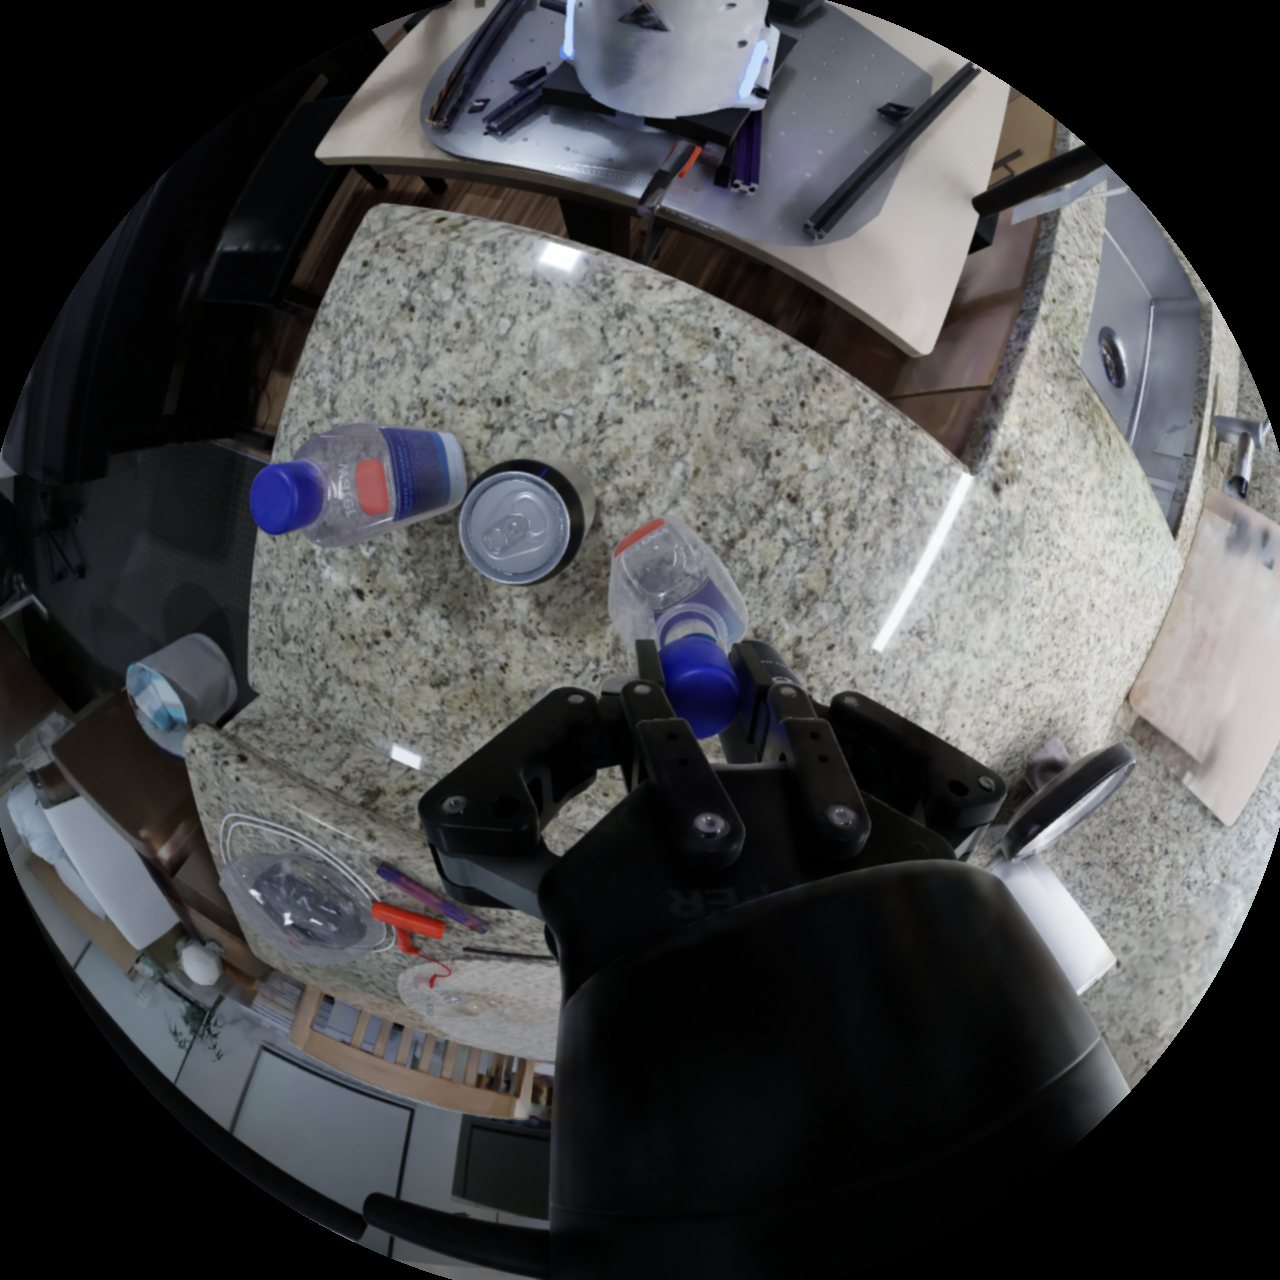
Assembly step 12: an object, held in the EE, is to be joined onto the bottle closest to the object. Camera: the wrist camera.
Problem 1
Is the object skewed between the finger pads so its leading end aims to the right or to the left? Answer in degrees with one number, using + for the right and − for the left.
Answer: -1

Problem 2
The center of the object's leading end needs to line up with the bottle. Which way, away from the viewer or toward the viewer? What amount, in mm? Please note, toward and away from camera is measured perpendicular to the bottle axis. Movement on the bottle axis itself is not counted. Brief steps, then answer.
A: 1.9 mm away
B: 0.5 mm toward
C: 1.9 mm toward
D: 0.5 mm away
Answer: Leading end at (689, 673), bottle at (696, 659)
Gap along the axis ≈ 5.9 mm
Pushed straight on, it lands at (687, 666)
Its miss has a component of 4.4 px away from the viewer
Scale that way ≈ 2.32 px/mm
Offset = 4.4 / 2.32 = 1.9 mm
Answer: C

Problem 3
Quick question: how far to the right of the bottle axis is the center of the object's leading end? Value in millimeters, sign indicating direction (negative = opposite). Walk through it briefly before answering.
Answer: Leading end at (689, 673), bottle at (696, 659)
Gap along the axis ≈ 5.9 mm
Pushed straight on, it lands at (687, 666)
Its miss has a component of 10.6 px to the left
Scale that way ≈ 2.59 px/mm
Offset = 10.6 / 2.59 = 4.1 mm
Answer: -4.1

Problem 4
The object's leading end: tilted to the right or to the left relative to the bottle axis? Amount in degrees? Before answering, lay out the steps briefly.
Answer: Leading end at (689, 673)
20 mm back along its center line: (698, 701)
If it were straight, that would be at (697, 700)
The difference has a component of 0.7 px to the right
At about 2.97 px/mm, that's 0.7 / 2.97 = 0.2 mm
Its back end leans asin(0.2 / 20) = 1° that way, so its leading end points to the left
Answer: Left, 1 degree

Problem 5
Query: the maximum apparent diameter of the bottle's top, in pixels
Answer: 66 px

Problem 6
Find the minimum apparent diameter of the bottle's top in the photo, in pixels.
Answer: 59 px

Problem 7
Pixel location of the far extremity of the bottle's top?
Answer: (705, 686)

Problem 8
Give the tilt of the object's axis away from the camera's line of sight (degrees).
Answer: 30 degrees

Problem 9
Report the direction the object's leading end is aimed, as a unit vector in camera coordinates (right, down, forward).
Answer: [-0.06, -0.41, 0.91]

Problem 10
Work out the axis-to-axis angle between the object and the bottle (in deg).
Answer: 2 degrees
